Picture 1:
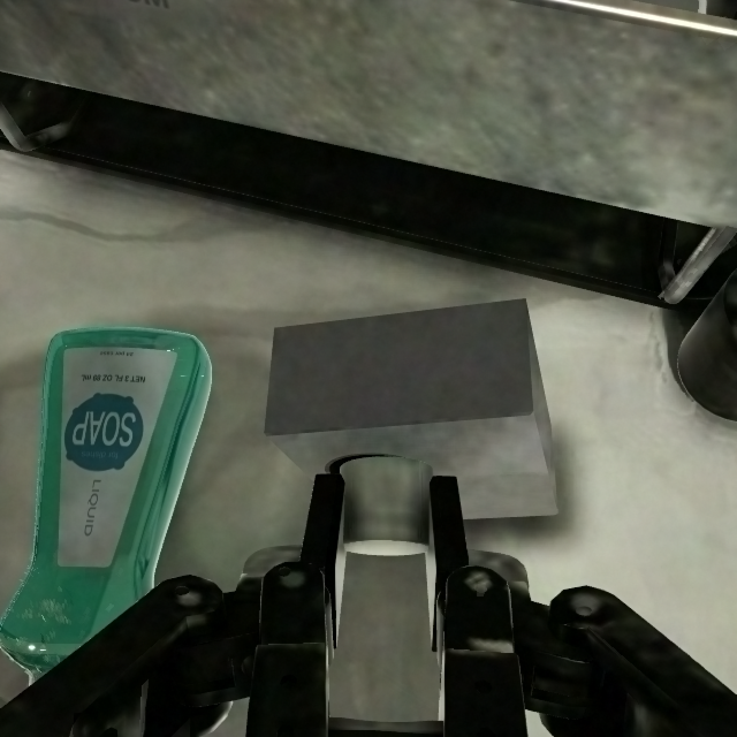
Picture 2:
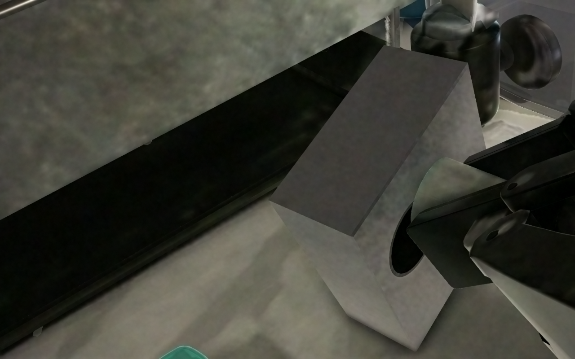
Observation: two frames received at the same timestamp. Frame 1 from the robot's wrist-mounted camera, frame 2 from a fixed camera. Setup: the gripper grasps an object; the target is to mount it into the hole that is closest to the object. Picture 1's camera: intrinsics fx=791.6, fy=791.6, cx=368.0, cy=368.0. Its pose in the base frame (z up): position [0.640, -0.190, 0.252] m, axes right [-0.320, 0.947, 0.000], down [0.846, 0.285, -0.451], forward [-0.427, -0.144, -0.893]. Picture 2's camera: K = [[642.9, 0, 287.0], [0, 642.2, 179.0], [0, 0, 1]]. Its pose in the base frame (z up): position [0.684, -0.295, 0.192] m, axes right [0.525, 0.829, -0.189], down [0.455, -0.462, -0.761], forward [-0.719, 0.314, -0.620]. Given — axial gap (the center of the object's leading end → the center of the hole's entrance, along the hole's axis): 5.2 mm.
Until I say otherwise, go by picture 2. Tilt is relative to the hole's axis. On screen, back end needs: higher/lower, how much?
Higher, 3°

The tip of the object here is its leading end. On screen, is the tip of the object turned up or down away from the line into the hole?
up

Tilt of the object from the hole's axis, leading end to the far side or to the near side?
near side

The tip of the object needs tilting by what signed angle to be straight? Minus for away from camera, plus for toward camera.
-4°

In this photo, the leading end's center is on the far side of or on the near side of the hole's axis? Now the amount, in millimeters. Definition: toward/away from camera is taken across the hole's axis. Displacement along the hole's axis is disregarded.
near side, 10 mm
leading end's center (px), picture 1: (386, 469)
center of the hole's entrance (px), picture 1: (374, 471)
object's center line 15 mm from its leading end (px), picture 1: (385, 531)
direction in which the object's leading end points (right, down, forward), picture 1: [0.02, -0.92, 0.38]
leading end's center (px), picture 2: (432, 195)
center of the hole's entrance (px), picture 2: (414, 236)
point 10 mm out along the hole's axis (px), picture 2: (443, 248)
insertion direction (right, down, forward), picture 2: [-0.74, -0.30, 0.60]
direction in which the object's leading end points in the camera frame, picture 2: [-0.76, -0.35, 0.54]
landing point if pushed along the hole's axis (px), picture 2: (416, 189)
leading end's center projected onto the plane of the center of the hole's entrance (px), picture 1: (387, 449)

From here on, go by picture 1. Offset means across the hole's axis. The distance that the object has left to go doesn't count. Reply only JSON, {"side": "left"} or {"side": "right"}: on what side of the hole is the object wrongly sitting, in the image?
{"side": "right"}
